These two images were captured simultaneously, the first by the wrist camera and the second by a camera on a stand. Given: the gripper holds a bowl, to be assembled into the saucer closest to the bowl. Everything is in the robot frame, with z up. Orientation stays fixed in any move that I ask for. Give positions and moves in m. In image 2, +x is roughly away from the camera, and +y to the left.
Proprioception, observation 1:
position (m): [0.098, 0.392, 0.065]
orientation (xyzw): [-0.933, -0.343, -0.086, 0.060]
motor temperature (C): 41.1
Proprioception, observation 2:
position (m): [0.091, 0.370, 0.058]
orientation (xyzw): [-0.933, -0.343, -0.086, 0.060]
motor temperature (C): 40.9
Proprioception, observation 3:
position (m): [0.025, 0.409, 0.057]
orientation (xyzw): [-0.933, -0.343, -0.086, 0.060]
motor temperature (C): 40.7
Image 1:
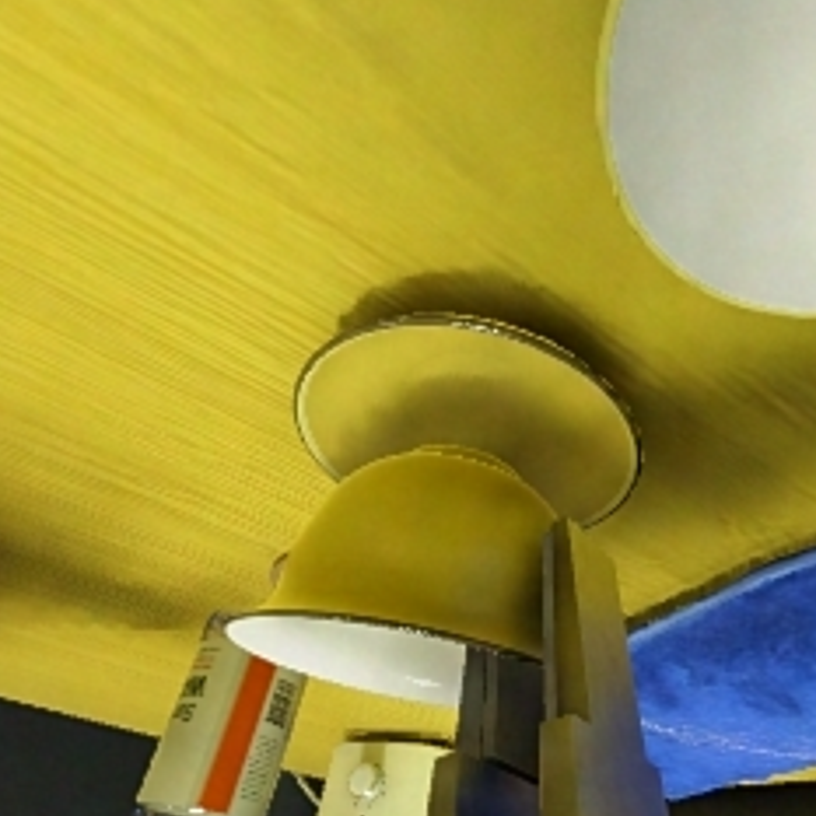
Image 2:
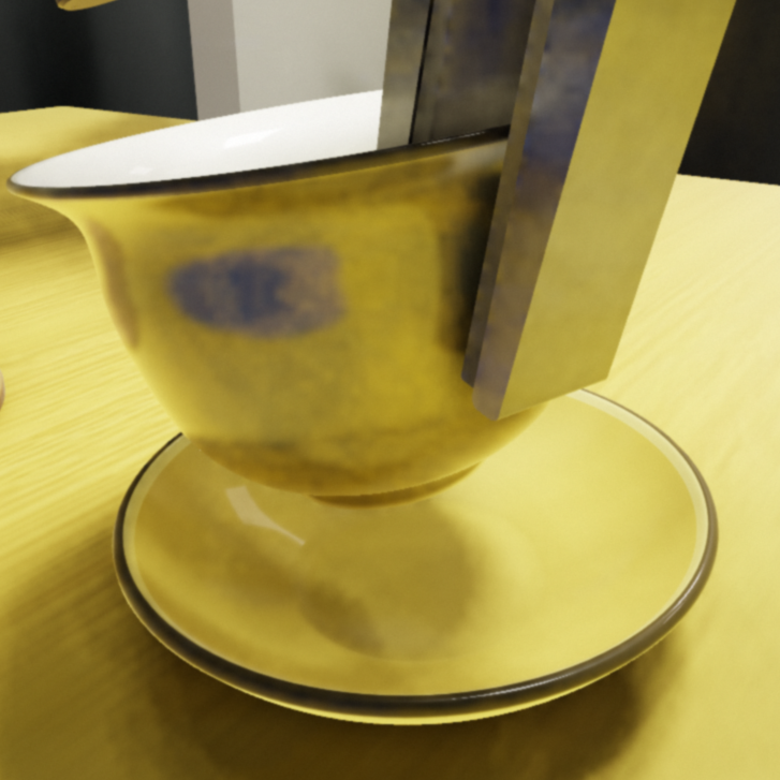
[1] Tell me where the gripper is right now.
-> [0.025, 0.409, 0.057]
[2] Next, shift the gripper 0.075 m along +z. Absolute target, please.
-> [0.025, 0.409, 0.132]
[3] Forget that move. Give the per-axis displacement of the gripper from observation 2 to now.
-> [-0.066, 0.039, -0.001]
